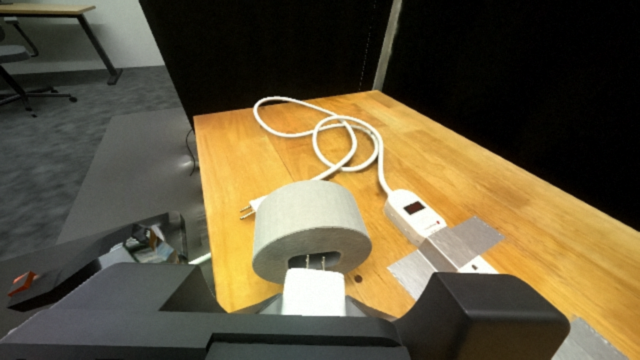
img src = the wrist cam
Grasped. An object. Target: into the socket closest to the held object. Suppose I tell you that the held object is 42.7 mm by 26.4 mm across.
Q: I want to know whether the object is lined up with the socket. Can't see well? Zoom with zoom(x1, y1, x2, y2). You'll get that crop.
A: zoom(230, 200, 370, 340)
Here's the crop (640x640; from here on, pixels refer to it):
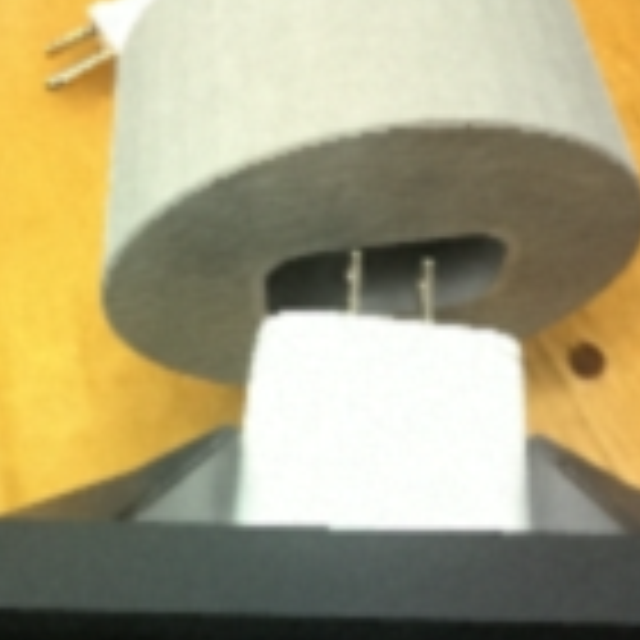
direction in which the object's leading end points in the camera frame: [0.02, -0.70, 0.72]
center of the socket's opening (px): [386, 280]

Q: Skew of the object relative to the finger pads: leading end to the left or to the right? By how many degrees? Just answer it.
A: 0°

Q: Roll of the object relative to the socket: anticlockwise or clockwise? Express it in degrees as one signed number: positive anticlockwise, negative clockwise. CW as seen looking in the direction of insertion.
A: -8

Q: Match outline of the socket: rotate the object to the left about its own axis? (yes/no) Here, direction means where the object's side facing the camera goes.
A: yes

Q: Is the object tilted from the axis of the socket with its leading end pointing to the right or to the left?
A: right

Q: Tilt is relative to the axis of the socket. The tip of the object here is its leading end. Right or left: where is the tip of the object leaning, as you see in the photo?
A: right

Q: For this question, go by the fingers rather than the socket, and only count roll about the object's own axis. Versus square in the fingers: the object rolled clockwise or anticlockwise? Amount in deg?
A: 11° clockwise

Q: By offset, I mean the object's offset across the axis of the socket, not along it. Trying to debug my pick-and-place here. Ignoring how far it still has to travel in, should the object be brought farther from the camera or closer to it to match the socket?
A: Farther

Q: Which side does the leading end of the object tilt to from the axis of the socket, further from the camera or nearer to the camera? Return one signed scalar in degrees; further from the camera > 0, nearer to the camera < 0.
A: 0

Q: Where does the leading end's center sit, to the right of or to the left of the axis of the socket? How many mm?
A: 1.2 mm right

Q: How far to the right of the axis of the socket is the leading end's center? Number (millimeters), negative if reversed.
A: 1.2
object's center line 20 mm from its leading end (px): [385, 376]
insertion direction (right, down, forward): [-0.17, -0.68, 0.72]

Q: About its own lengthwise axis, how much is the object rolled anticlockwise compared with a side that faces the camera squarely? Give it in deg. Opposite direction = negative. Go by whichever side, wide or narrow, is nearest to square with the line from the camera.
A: -11
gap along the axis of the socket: 1.3 mm
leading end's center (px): [389, 256]
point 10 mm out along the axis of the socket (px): [394, 334]
